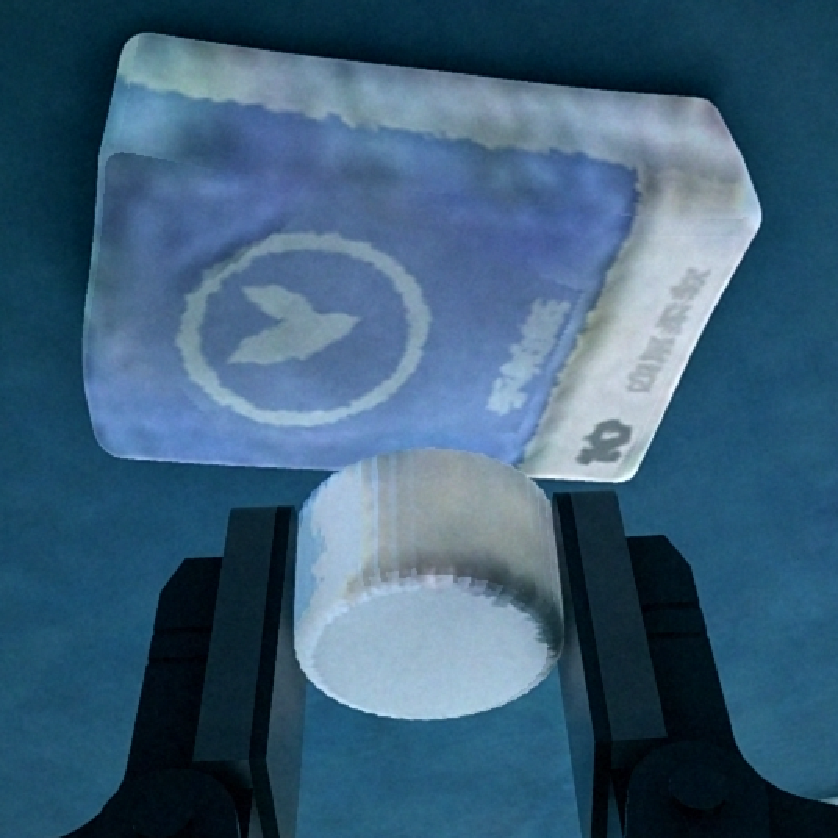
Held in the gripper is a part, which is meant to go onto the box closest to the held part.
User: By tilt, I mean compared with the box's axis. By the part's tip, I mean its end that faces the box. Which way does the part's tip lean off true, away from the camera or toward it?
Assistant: Away
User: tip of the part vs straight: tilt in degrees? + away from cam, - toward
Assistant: +3.4°
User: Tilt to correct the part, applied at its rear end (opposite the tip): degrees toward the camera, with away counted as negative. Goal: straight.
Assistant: -3.4°
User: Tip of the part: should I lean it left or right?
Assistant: Left.
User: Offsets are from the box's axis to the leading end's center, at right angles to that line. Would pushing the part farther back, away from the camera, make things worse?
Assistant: Yes
